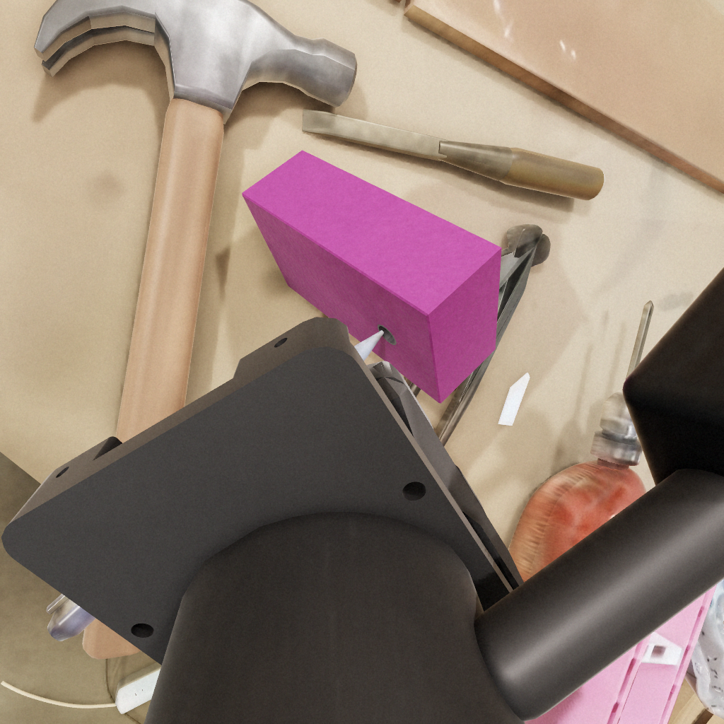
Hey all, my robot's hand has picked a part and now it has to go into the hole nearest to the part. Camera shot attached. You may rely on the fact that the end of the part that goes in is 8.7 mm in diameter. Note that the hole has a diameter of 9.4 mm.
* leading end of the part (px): (382, 331)
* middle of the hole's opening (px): (386, 334)
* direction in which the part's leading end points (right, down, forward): [0.68, -0.64, 0.36]
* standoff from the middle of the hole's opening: 0.4 mm
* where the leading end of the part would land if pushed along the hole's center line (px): (383, 331)
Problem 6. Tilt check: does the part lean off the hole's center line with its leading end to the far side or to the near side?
far side
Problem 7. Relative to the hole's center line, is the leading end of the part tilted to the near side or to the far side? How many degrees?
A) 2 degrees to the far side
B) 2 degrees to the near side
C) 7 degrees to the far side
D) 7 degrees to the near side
C
